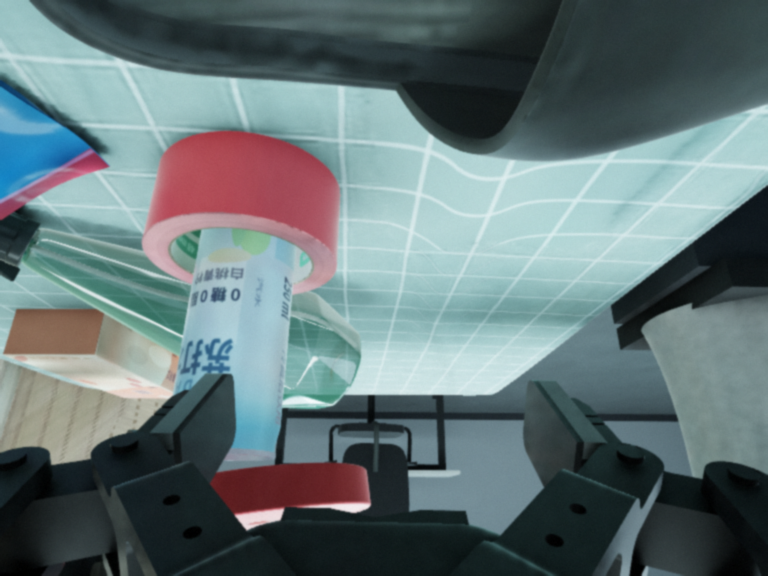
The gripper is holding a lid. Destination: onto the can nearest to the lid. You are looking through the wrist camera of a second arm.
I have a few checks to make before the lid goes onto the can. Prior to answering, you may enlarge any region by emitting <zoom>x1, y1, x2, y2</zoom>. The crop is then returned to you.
<zoom>110, 246, 440, 576</zoom>
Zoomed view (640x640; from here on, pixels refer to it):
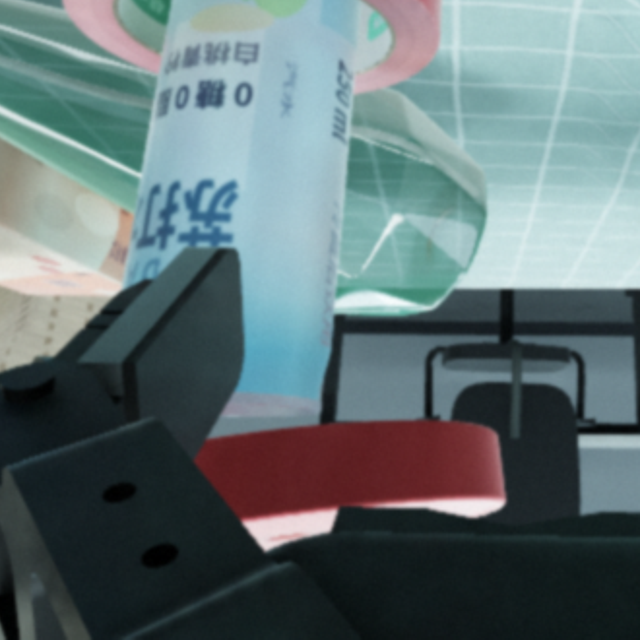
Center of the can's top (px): (216, 410)
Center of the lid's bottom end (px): (285, 466)
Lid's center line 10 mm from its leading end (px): (286, 514)
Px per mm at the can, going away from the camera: 0.3
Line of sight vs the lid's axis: 82.1°
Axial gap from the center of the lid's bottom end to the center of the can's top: 12.5 mm
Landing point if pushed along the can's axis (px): (291, 407)
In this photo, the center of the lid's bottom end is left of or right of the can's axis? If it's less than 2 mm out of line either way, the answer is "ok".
Right
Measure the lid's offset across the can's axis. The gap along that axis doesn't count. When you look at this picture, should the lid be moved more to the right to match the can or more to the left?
left
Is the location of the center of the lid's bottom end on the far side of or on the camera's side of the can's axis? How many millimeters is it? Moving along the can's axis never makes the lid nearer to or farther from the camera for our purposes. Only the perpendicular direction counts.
Unclear from this view: probably between 36.0 mm to the camera's side and 9.0 mm to the camera's side. A closer look or another angle would help.
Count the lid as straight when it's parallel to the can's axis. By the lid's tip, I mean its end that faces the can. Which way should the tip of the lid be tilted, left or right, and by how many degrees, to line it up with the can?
Right, 7.1 degrees
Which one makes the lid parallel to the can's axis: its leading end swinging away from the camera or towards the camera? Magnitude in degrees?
7.5° towards
